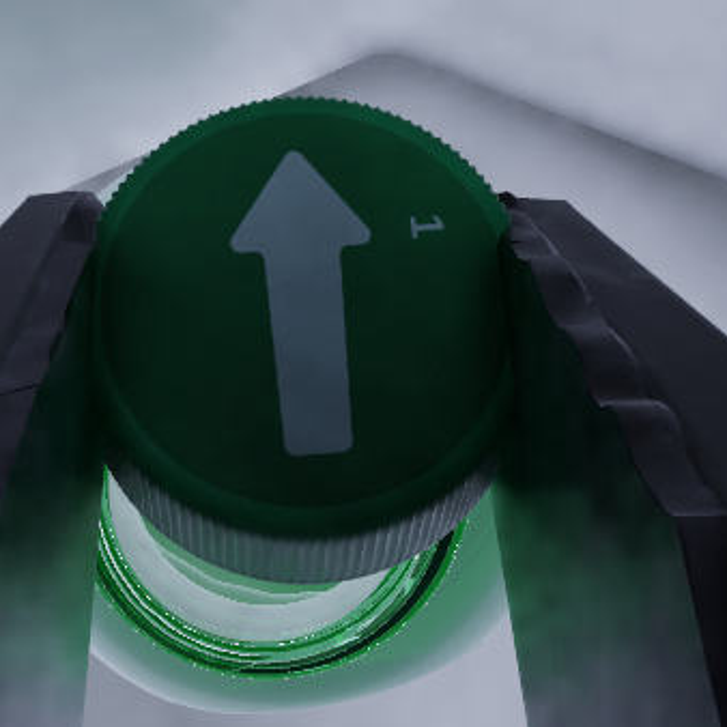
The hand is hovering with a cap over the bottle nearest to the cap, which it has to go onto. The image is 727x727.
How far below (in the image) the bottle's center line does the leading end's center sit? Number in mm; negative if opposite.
-9.0
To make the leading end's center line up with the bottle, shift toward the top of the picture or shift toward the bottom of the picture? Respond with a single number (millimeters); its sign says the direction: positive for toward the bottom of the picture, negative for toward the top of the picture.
+9.0
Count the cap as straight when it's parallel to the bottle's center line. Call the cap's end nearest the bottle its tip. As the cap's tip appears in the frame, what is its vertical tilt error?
Tip tilted down
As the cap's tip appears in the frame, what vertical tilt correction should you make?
Tip tilted up
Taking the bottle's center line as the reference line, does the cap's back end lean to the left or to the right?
right
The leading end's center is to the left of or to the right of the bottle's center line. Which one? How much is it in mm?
right, 3.2 mm
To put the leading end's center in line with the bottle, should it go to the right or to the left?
left
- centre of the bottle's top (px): (259, 485)
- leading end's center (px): (302, 362)
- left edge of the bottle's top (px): (85, 484)
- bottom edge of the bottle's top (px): (259, 666)
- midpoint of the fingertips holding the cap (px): (299, 171)
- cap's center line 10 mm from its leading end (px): (305, 314)
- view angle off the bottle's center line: 6°
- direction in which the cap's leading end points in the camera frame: [0.00, 0.47, 0.88]
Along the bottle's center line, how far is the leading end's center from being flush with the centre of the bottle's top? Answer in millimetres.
Unclear when looking along the axis: about 3 to 20 mm. A side view would help.
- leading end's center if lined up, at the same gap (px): (255, 497)
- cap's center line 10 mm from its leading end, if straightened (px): (300, 369)
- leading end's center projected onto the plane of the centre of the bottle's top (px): (304, 357)
